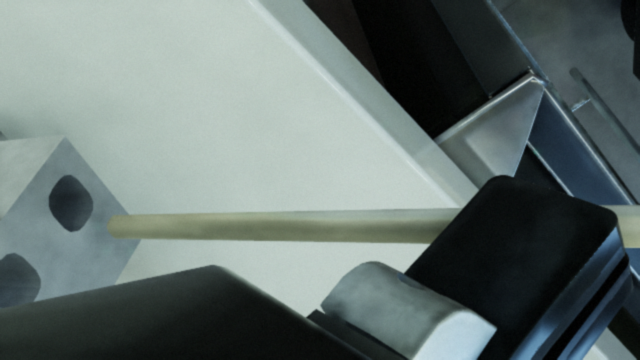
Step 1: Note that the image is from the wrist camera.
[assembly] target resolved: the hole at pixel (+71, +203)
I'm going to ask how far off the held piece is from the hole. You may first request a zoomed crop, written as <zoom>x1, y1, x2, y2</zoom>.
<zoom>20, 100, 210, 290</zoom>
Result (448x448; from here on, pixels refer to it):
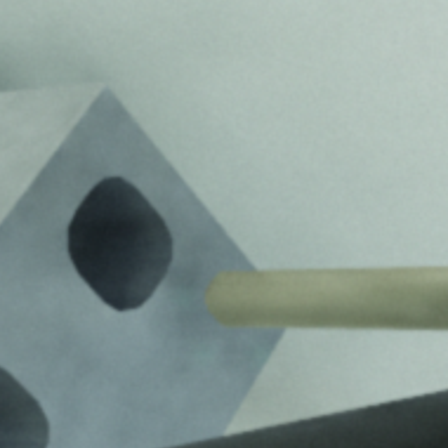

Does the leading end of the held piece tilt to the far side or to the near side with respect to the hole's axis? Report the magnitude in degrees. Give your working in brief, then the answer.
If it were straight, the held piece would be seen about 45° from end-on
It's seen about 45° from end-on
Its back end leans 45 - 45 = 0°
Final answer: 0°

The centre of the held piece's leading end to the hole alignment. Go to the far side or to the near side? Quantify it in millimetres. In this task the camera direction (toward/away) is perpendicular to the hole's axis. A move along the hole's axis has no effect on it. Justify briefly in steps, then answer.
Leading end at (225, 299), hole at (121, 243)
Gap along the axis ≈ 6.4 mm
Pushed straight in, it lands at (174, 300)
Its miss has a component of 51.6 px to the far side
Scale that way ≈ 8.6 px/mm
Offset = 51.6 / 8.6 = 6.0 mm
Final answer: Near side, 6.0 mm

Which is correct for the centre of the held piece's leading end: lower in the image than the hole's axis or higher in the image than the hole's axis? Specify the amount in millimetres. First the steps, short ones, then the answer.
Leading end at (225, 299), hole at (121, 243)
Gap along the axis ≈ 6.4 mm
Pushed straight in, it lands at (174, 300)
Its miss has a component of 58.1 px toward the bottom of the picture
Scale that way ≈ 11.21 px/mm
Offset = 58.1 / 11.21 = 5.2 mm
Final answer: Lower, 5.2 mm

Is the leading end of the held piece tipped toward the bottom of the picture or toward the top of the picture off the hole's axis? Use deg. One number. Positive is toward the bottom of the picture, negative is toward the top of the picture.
-1
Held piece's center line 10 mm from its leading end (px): (311, 299)
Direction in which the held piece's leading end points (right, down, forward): [-0.87, 0.03, 0.49]
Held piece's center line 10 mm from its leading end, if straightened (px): (310, 297)
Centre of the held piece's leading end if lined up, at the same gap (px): (173, 241)
